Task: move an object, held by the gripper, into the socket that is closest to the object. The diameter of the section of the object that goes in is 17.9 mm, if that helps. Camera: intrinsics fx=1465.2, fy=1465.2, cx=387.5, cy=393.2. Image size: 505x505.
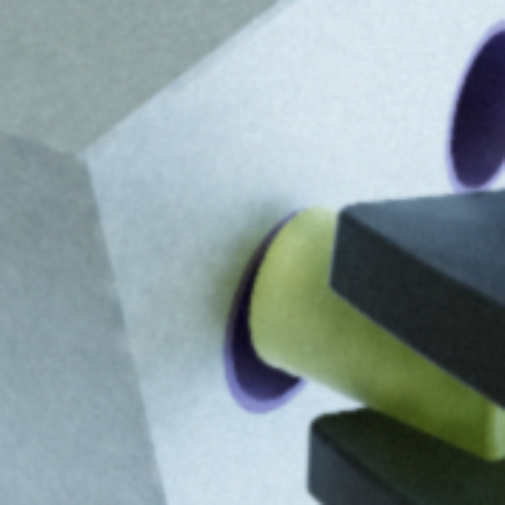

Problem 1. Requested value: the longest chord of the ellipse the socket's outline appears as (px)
189

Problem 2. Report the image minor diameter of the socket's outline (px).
94

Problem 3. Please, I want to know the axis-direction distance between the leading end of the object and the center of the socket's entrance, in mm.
3

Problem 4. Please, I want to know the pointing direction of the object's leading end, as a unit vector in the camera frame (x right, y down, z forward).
[-0.84, -0.33, 0.43]

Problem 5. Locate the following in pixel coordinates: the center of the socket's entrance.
[289, 311]

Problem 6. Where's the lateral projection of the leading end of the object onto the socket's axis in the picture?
[317, 322]

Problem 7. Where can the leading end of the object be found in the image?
[299, 286]

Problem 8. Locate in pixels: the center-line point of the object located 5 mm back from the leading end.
[342, 301]

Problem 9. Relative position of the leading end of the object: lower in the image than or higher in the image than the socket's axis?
higher

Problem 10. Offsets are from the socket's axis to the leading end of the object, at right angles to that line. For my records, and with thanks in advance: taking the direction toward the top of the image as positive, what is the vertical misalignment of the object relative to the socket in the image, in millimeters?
+3 mm

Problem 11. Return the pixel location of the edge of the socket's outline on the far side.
[331, 326]

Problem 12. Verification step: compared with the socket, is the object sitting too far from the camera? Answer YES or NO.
NO

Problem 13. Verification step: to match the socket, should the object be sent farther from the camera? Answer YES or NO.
YES

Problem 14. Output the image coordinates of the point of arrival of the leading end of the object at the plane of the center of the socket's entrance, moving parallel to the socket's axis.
[269, 275]

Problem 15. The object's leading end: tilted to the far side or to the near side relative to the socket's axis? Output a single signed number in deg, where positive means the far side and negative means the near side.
0
